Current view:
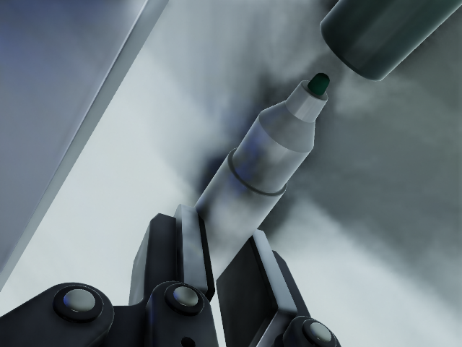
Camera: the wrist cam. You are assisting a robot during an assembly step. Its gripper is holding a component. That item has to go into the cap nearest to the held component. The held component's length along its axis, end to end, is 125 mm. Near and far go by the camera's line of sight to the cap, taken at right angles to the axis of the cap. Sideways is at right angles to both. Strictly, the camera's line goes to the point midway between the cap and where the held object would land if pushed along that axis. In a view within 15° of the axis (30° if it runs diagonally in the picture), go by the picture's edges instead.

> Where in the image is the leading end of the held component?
(325, 75)
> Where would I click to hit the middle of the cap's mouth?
(350, 51)
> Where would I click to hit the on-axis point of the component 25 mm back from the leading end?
(267, 156)
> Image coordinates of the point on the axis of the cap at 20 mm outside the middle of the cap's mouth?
(289, 116)
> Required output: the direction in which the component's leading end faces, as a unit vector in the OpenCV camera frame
[0.44, -0.67, -0.60]
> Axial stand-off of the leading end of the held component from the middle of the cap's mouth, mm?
7.0 mm
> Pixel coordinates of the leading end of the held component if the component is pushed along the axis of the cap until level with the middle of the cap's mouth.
(348, 50)
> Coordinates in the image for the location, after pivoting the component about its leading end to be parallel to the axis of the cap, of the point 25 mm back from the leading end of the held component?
(257, 146)
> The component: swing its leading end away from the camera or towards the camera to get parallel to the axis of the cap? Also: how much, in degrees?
1° towards
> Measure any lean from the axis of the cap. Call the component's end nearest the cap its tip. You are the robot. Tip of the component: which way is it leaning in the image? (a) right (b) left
b
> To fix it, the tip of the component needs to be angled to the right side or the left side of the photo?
It needs to be angled to the right side.
